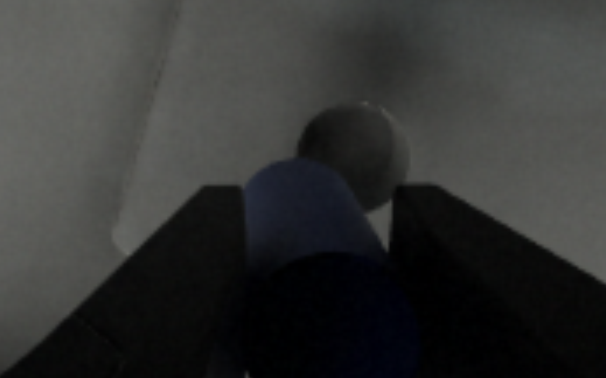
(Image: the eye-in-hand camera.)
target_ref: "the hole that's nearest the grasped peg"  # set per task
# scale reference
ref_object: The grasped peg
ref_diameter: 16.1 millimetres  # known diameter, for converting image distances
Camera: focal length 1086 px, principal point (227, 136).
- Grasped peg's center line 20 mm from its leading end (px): (307, 256)
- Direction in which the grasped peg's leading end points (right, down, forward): [0.00, -0.15, 0.99]
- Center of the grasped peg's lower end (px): (296, 217)
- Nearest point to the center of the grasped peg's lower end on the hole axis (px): (372, 182)
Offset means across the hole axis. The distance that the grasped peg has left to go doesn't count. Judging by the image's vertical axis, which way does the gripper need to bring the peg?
Up
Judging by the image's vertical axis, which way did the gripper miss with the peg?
Down
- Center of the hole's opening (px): (353, 158)
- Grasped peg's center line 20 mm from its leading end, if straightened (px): (310, 255)
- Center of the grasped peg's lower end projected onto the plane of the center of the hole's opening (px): (285, 190)
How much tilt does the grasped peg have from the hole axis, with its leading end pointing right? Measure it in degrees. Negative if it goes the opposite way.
+1
